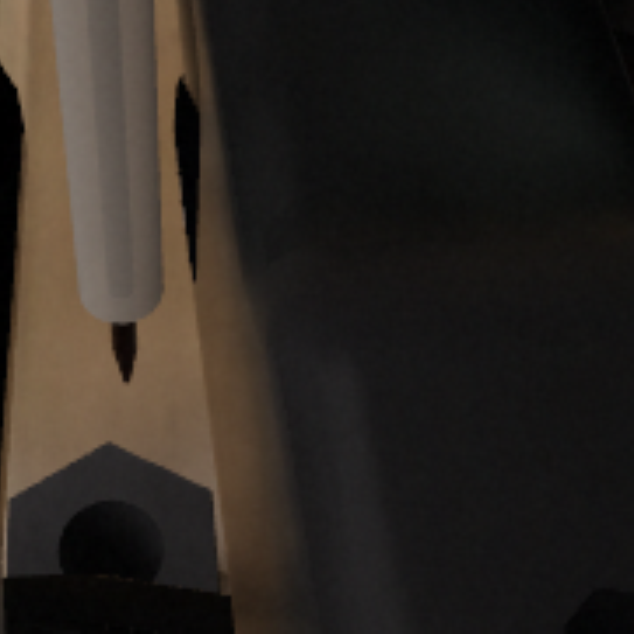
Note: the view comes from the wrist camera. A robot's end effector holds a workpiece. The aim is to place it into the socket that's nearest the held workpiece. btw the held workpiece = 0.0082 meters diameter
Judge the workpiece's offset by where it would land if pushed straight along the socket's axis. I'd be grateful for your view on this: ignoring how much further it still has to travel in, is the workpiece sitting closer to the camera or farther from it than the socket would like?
farther
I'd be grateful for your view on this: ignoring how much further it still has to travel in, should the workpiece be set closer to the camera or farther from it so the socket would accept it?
closer
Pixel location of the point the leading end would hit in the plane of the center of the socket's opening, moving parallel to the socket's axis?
(142, 531)
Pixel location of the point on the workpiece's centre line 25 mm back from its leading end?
(117, 230)
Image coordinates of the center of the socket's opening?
(110, 549)
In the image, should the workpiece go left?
Yes
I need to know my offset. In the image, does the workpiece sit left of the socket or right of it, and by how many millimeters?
Right of it, 3.9 mm
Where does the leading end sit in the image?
(126, 380)
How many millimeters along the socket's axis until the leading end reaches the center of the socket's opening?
32.7 mm
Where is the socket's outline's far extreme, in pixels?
(105, 500)
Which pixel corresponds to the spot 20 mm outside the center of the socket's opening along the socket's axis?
(99, 462)
